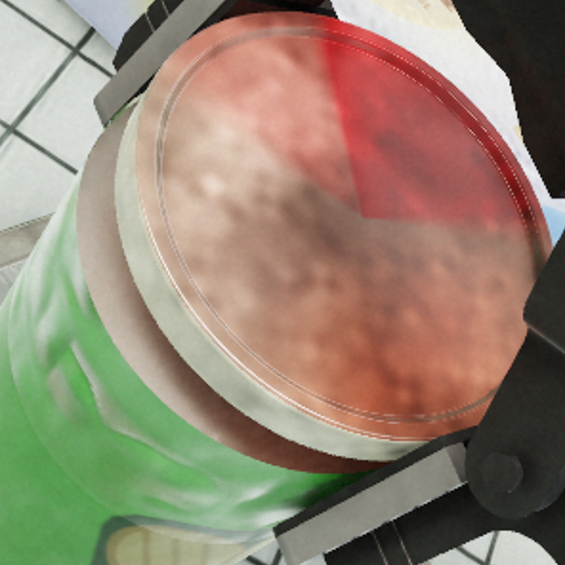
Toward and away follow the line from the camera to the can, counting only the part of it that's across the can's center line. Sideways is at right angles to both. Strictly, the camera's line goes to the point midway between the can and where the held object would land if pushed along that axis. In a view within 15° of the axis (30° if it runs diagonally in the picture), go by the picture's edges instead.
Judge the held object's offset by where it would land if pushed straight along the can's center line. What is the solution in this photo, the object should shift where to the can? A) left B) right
A
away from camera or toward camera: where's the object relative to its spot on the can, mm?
away from camera, 2.8 mm
